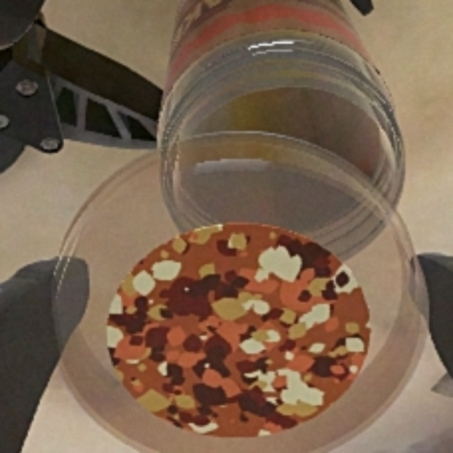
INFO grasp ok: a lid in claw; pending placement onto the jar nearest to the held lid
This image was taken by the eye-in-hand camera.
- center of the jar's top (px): (285, 189)
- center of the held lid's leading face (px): (237, 295)
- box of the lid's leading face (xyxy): [57, 128, 416, 429]
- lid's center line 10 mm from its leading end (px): (239, 330)
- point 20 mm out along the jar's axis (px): (294, 242)
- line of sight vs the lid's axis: 36°
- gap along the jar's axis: 38.1 mm
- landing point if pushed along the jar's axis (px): (233, 180)
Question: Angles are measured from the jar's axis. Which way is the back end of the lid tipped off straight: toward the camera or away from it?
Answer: The back end is tipped toward the camera.
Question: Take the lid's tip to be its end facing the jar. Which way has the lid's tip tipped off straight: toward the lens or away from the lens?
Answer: Away from the lens, by 8°.
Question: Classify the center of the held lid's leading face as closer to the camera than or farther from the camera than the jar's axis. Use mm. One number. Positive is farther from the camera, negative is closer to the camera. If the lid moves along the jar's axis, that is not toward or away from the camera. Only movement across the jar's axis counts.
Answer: -4.1
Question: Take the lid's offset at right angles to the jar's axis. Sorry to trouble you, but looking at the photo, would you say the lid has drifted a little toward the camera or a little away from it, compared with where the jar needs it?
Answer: toward
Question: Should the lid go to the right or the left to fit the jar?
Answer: It should go to the right.
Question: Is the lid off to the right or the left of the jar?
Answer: It's off to the left.
